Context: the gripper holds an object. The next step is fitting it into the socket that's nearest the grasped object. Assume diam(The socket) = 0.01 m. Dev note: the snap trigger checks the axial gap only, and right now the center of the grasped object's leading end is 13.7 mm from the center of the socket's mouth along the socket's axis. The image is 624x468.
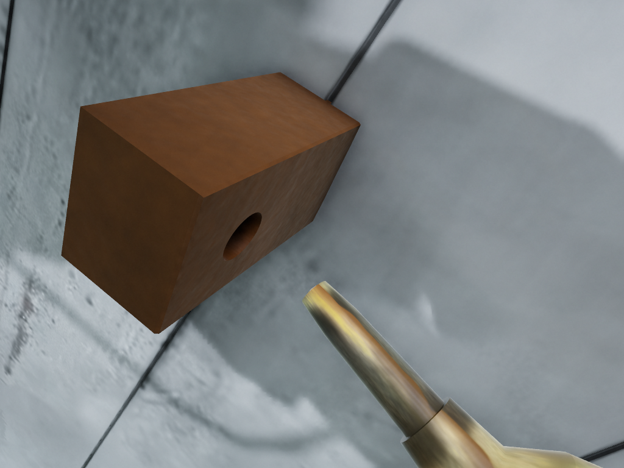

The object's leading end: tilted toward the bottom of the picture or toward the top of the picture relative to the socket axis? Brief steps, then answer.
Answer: Leading end at (311, 288)
30 mm back along its center line: (430, 428)
If it were straight, that would be at (455, 395)
The difference has a component of 40.1 px toward the bottom of the picture
At about 6.19 px/mm, that's 40.1 / 6.19 = 6.5 mm
Its rear end leans asin(6.5 / 30) = 13° that way, so its leading end points toward the top of the picture
=> Up
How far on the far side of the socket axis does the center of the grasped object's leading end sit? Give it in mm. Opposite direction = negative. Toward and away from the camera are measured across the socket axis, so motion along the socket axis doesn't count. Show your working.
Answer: Leading end at (311, 288), socket at (242, 236)
Gap along the axis ≈ 13.7 mm
Pushed straight in, it lands at (252, 244)
Its miss has a component of 12.1 px further from the camera
Scale that way ≈ 1.71 px/mm
Offset = 12.1 / 1.71 = 7.1 mm
=> +7.1
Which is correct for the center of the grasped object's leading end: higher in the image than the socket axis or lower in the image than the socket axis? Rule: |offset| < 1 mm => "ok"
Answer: ok
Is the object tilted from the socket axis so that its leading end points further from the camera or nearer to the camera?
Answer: Further
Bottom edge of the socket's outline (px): (224, 260)
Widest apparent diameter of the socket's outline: 59 px
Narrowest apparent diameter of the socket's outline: 19 px
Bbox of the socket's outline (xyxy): [222, 212, 261, 260]
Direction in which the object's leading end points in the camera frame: [-0.64, -0.71, 0.31]
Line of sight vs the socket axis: 72°
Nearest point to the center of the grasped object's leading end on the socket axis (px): (306, 284)
